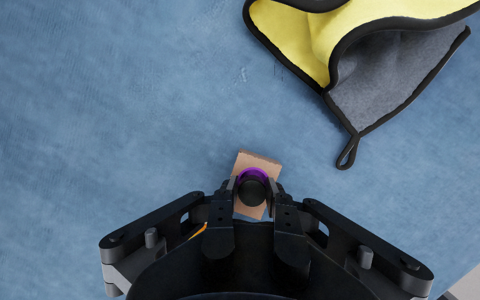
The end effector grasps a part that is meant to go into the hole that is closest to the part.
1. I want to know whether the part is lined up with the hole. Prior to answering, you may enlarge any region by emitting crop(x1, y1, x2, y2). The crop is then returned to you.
crop(210, 140, 310, 240)
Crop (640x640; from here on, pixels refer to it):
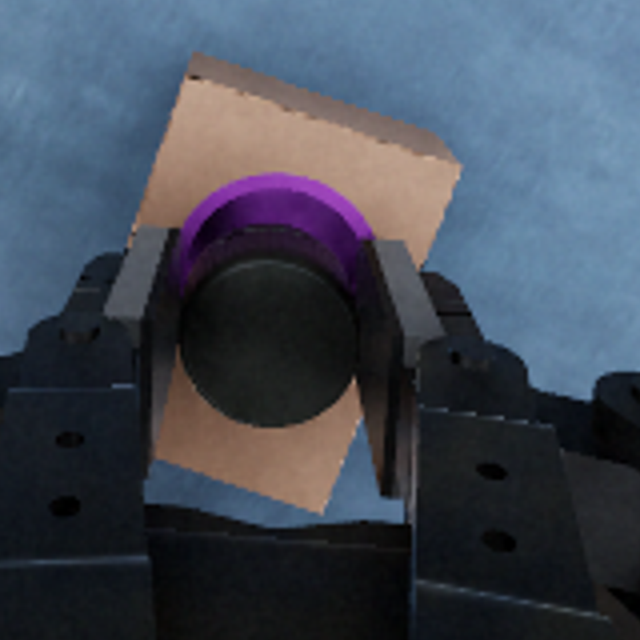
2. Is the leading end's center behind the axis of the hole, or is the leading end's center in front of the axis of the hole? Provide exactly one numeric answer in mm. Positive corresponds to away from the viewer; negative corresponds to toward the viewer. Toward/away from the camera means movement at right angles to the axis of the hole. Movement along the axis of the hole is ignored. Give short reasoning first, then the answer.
Leading end at (267, 304), hole at (275, 275)
Gap along the axis ≈ 1.9 mm
Pushed straight in, it lands at (267, 299)
Its miss has a component of 23.6 px away from the viewer
Scale that way ≈ 5.47 px/mm
Offset = 23.6 / 5.47 = 4.3 mm
Answer: 4.3
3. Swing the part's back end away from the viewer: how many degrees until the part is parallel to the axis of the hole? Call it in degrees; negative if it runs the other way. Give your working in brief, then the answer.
Leading end at (267, 304)
10 mm back along its center line: (269, 326)
If it were straight, that would be at (268, 330)
The difference has a component of 3.6 px toward the viewer
At about 5.82 px/mm, that's 3.6 / 5.82 = 0.6 mm
Its back end leans asin(0.6 / 10) = 3° that way, so its leading end points away from the viewer
Answer: 3
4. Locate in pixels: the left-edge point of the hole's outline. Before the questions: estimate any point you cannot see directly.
(185, 279)
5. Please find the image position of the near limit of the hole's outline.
(270, 188)
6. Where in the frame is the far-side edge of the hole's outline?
(280, 359)
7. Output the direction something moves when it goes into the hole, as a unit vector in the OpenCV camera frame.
[0.06, -0.17, 0.98]
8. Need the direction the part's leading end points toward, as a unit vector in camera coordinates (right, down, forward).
[0.05, -0.11, 0.99]
